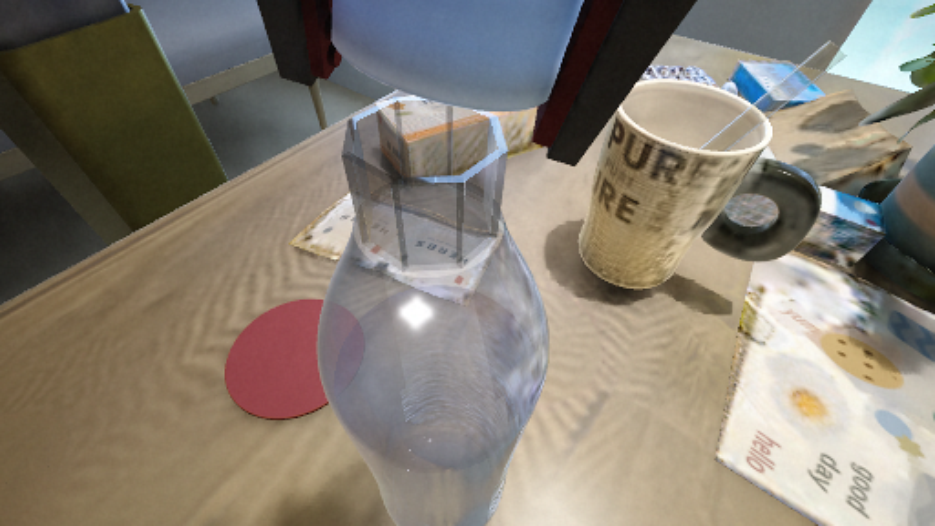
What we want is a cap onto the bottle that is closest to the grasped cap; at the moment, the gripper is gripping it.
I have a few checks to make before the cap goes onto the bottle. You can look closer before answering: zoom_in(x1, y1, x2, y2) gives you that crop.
zoom_in(290, 0, 670, 380)
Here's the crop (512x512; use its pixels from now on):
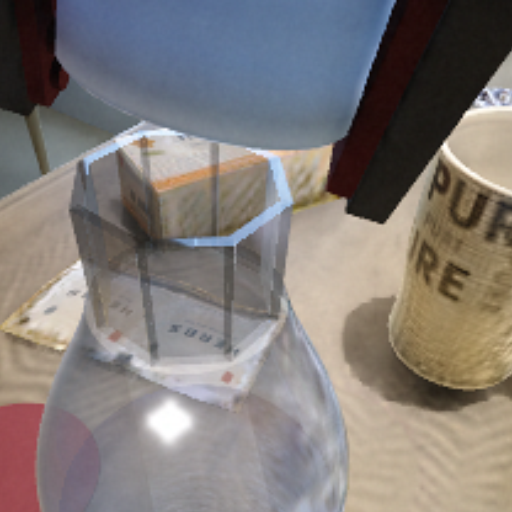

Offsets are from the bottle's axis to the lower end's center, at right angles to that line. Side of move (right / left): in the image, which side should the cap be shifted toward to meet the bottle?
Left

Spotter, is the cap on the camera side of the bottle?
No

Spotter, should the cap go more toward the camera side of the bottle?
Yes

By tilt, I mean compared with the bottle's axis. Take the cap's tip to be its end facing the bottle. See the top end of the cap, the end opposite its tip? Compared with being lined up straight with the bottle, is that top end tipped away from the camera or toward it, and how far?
Away from the camera, 6 degrees.

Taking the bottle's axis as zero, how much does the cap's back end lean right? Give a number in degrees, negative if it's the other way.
+13

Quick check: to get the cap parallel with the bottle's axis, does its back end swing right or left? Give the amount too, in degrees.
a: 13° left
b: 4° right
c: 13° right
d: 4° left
a
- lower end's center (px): (208, 90)
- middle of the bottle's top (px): (181, 181)
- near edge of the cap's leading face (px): (218, 150)
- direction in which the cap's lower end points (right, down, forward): [-0.24, 0.72, 0.65]
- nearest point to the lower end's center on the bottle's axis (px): (177, 104)
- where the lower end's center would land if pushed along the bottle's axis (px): (209, 165)
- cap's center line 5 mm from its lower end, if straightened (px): (208, 39)
